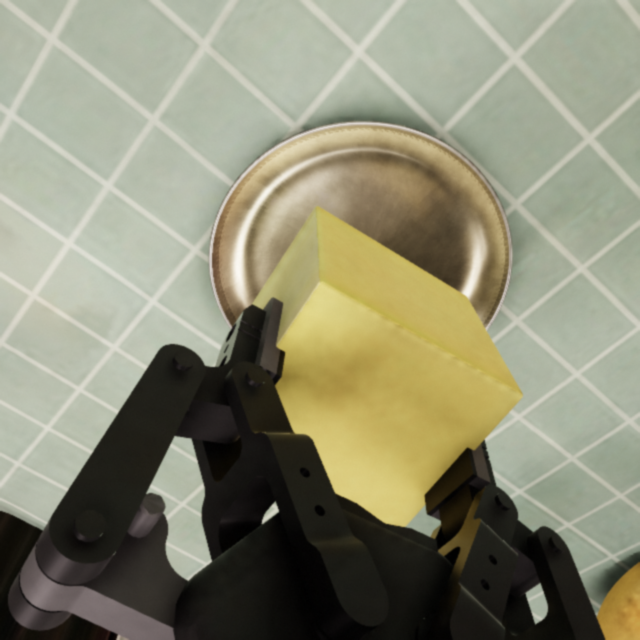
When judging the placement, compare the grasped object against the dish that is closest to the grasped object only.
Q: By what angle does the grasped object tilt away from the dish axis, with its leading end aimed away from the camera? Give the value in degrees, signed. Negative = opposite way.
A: 5.0
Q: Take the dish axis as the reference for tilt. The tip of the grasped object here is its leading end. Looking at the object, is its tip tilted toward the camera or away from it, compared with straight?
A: away
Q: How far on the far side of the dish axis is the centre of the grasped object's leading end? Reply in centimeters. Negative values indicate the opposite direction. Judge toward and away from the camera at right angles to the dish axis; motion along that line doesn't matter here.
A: 0.03
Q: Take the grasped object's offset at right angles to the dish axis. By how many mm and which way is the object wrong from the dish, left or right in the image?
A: 6.6 mm left
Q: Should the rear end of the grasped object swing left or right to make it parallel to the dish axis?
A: Left
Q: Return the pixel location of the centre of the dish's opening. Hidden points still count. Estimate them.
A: (358, 274)
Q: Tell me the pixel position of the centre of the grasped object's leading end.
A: (343, 322)
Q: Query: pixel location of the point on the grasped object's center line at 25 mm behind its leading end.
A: (347, 353)
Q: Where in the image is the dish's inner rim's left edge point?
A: (214, 277)
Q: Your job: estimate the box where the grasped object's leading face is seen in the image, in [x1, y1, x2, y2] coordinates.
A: [223, 203, 467, 420]
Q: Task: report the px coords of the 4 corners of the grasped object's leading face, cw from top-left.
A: (315, 203), (467, 296), (366, 420), (223, 347)
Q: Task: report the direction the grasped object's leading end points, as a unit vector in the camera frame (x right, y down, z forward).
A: [-0.03, -0.46, 0.89]
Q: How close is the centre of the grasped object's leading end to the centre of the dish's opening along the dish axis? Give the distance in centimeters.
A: 4.02 cm
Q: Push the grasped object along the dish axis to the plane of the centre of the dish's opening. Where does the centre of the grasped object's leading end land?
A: (343, 275)
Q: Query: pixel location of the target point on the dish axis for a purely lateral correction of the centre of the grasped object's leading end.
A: (359, 321)
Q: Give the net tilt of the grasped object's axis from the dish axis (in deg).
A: 6.2 degrees
